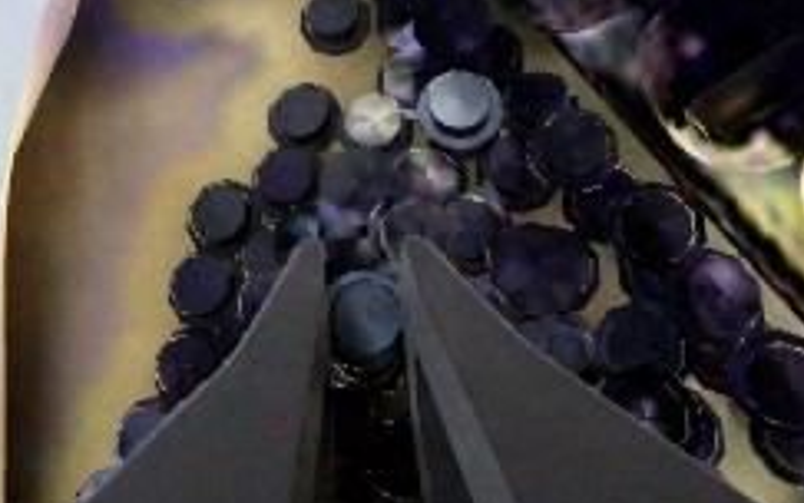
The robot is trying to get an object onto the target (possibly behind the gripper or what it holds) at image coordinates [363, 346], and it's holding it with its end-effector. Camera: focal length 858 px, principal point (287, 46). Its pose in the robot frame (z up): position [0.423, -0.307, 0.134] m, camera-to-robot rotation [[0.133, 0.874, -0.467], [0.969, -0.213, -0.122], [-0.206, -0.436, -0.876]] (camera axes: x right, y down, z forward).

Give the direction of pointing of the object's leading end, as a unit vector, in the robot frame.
[-0.10, -0.14, -0.98]

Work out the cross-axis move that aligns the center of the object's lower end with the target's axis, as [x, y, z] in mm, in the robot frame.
[2.5, -1.4, 0.0]

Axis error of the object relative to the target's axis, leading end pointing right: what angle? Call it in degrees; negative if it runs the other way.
-9

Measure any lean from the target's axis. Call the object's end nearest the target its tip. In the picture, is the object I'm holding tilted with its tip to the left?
Yes

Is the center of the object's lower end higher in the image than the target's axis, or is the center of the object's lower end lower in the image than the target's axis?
higher

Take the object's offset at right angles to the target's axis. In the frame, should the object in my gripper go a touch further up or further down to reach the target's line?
down

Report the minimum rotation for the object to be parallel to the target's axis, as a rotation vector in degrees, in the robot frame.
[8, -5, 0]

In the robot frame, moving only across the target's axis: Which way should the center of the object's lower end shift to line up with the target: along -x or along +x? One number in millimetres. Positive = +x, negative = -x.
2.5

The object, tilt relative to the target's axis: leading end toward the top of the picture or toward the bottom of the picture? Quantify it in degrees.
up, 4°
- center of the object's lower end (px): (364, 320)
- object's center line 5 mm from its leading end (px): (366, 317)
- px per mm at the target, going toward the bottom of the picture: 7.4
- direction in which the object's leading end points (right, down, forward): [0.05, 0.38, 0.92]
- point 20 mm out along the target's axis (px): (342, 325)
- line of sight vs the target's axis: 10°
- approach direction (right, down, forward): [0.21, 0.44, 0.88]

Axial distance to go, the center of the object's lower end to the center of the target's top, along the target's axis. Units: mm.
Unclear from nearly end-on: about 4 to 18 mm. A side view would help.
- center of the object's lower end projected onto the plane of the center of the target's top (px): (370, 326)
